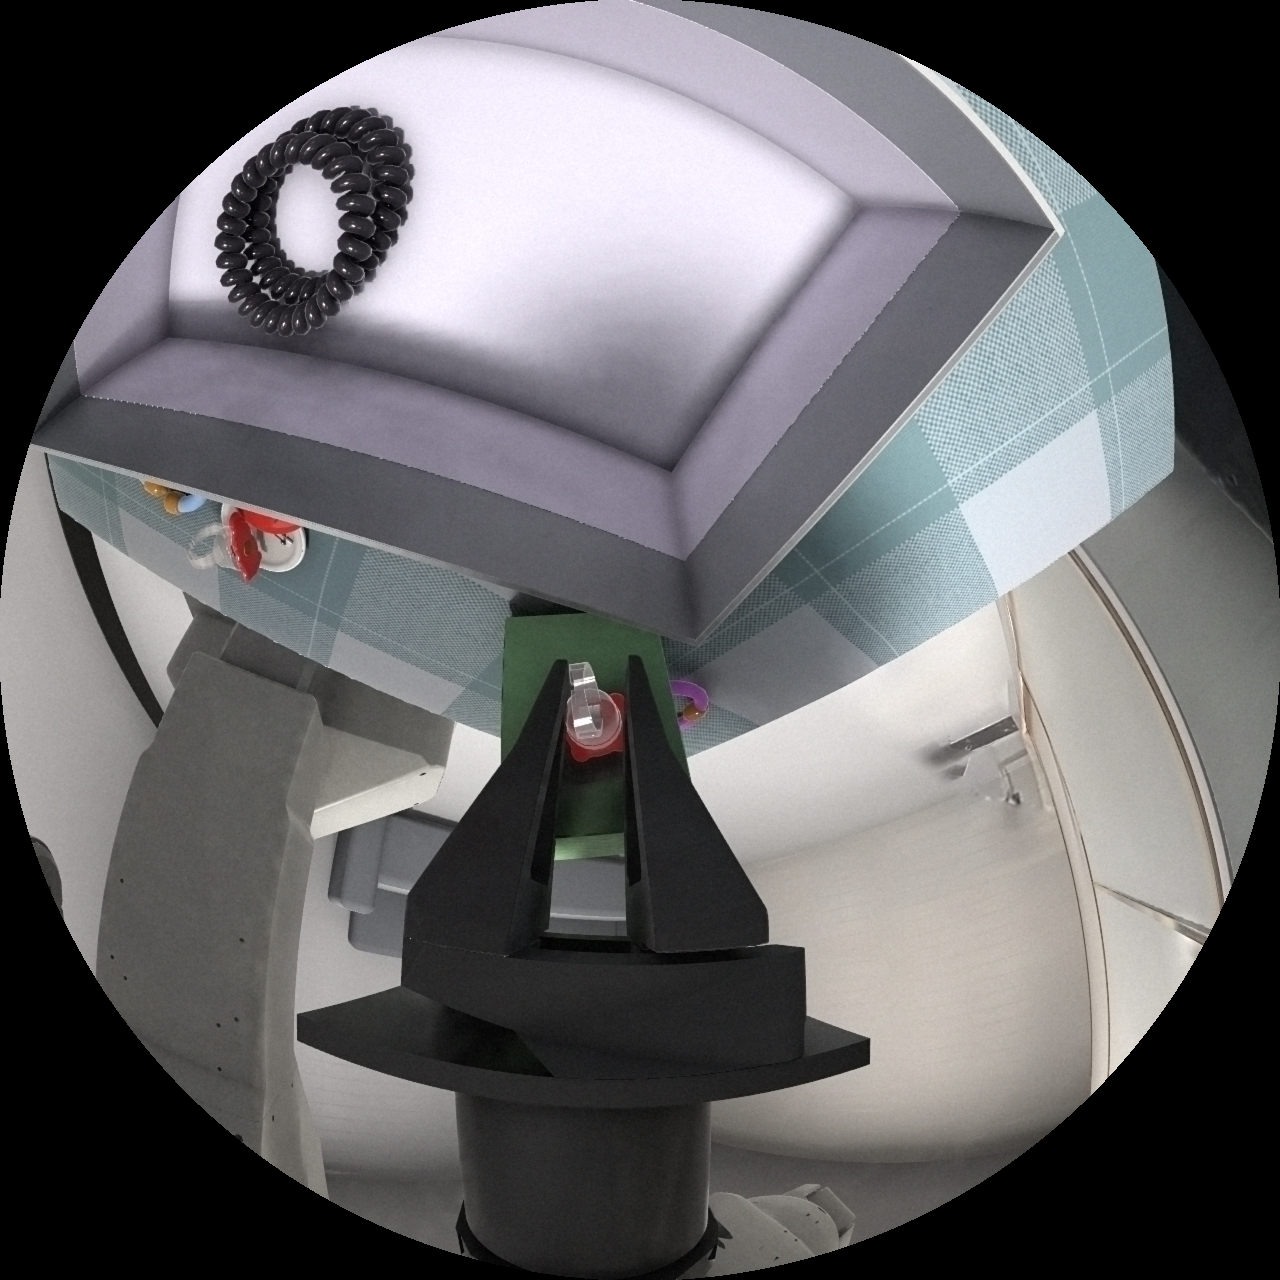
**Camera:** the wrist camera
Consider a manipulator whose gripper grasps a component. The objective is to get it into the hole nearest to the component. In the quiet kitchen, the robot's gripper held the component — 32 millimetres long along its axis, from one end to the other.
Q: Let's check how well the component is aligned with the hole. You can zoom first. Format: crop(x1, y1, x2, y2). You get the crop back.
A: crop(510, 640, 690, 820)
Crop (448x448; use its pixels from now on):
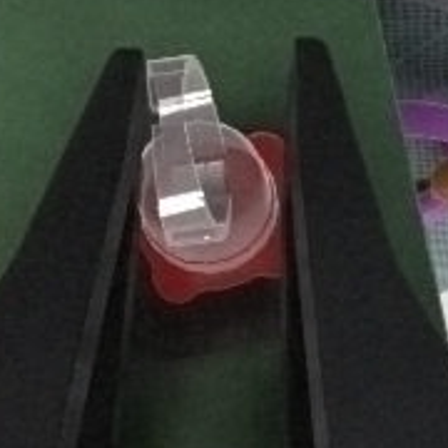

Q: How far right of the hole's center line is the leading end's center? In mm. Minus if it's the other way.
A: 0

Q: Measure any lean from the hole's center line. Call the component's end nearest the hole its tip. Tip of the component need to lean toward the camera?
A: Yes

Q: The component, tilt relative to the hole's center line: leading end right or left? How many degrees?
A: Right, 9°

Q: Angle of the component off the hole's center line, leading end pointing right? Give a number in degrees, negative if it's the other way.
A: 9
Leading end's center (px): (215, 215)
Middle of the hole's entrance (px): (218, 232)
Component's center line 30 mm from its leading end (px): (172, 120)
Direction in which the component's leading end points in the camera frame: [0.06, 0.49, 0.87]
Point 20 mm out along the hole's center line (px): (220, 153)
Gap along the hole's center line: 4 mm
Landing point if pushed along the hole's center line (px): (215, 230)
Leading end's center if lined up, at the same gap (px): (218, 217)
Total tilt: 12°
